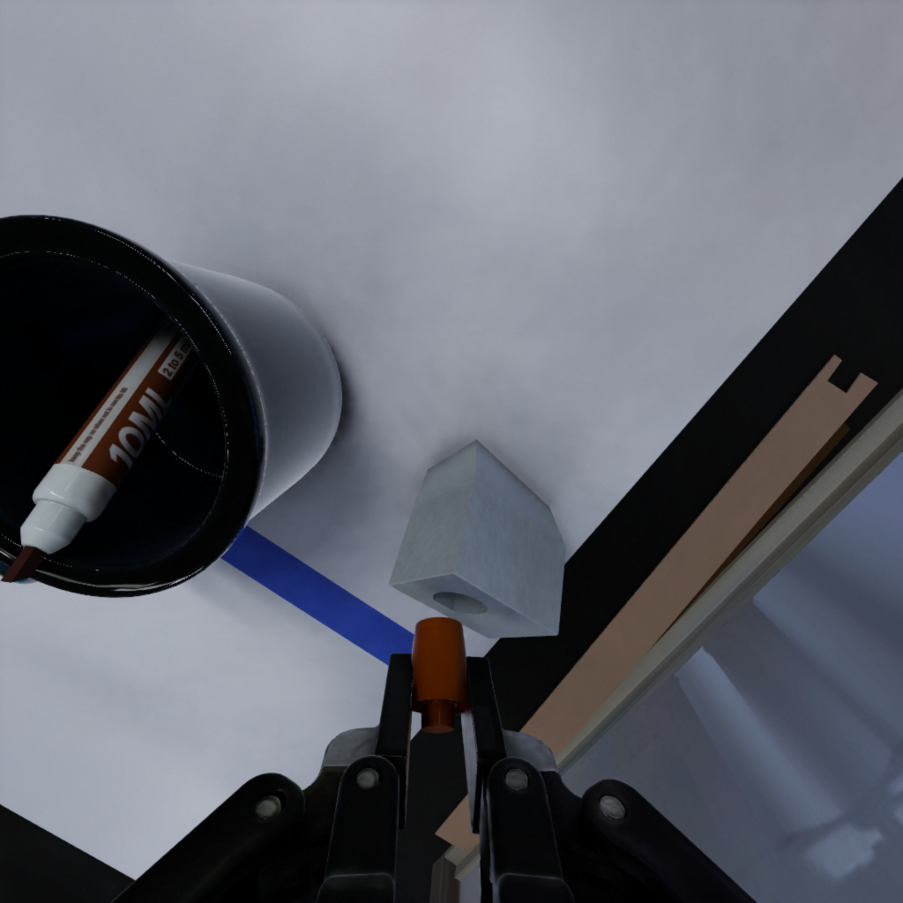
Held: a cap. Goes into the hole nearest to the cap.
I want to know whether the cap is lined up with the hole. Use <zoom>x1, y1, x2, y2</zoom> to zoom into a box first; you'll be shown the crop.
<zoom>320, 530, 580, 790</zoom>
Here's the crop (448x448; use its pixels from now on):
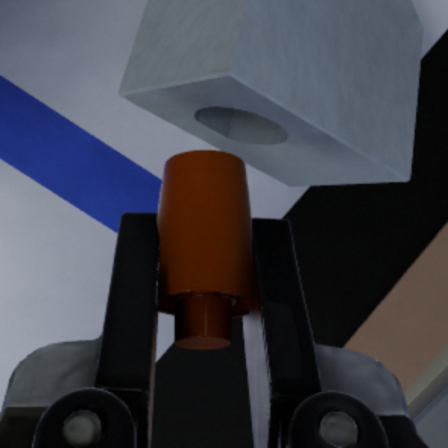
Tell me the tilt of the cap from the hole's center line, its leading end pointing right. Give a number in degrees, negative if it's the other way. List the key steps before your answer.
Leading end at (204, 165)
20 mm back along its center line: (203, 286)
If it were straight, that would be at (176, 285)
The difference has a component of 26.5 px right
At about 6.02 px/mm, that's 26.5 / 6.02 = 4.4 mm
Its rear end leans asin(4.4 / 20) = 13° that way, so its leading end points left
Answer: -13
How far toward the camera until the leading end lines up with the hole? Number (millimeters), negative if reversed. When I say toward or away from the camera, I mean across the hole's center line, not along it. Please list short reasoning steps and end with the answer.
Leading end at (204, 165), hole at (240, 126)
Gap along the axis ≈ 10.0 mm
Pushed straight in, it lands at (217, 113)
Its miss has a component of 7.4 px toward the camera
Scale that way ≈ 1.71 px/mm
Offset = 7.4 / 1.71 = 4.3 mm
Answer: -4.3
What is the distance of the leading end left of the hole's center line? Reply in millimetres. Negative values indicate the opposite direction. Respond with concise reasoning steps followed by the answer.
Leading end at (204, 165), hole at (240, 126)
Gap along the axis ≈ 10.0 mm
Pushed straight in, it lands at (217, 113)
Its miss has a component of 25.8 px left
Scale that way ≈ 5.23 px/mm
Offset = 25.8 / 5.23 = 4.9 mm
Answer: 4.9
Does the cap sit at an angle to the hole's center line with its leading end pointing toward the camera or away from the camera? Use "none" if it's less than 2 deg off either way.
away
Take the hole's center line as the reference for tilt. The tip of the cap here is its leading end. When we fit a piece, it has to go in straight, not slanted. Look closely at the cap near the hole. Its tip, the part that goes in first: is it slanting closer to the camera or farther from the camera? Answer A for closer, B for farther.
B
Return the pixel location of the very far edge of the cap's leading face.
(202, 181)
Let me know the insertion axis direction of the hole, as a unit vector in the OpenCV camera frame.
[0.22, -0.78, 0.58]
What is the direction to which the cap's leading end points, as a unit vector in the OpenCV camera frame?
[-0.01, -0.74, 0.67]
